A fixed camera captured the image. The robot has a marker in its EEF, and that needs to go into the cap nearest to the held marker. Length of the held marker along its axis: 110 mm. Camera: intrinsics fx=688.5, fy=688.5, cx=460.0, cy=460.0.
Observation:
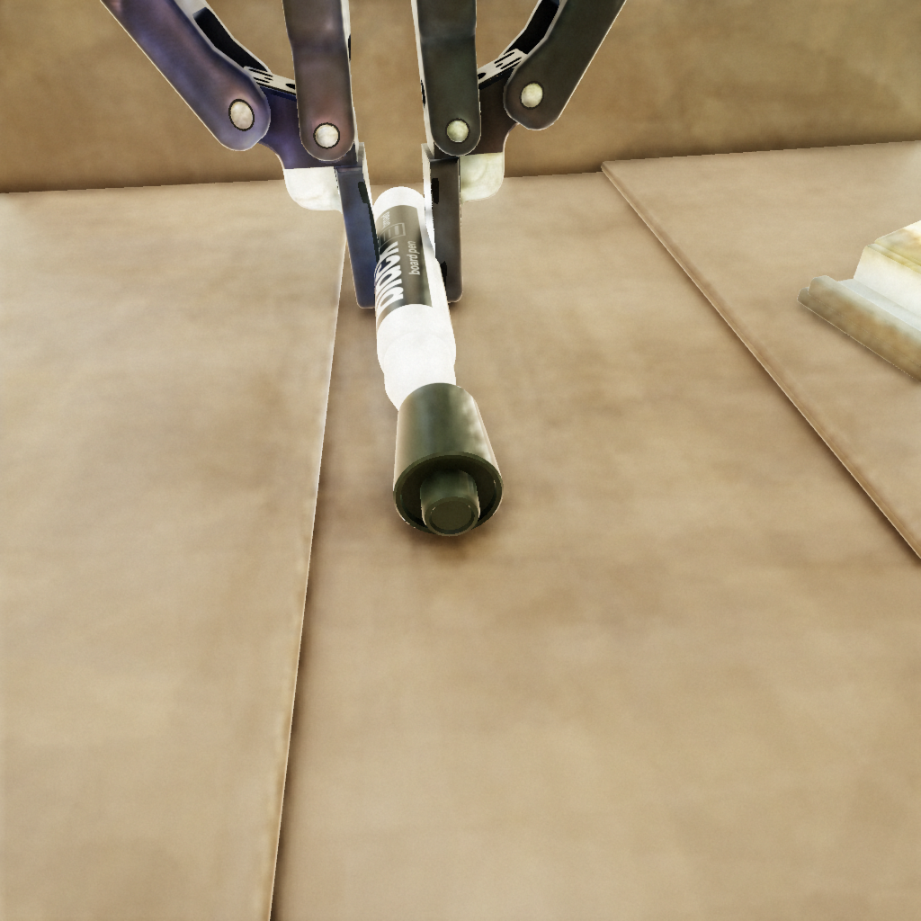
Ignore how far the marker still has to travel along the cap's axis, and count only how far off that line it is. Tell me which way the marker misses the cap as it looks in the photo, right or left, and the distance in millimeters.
Left, 2.7 millimeters
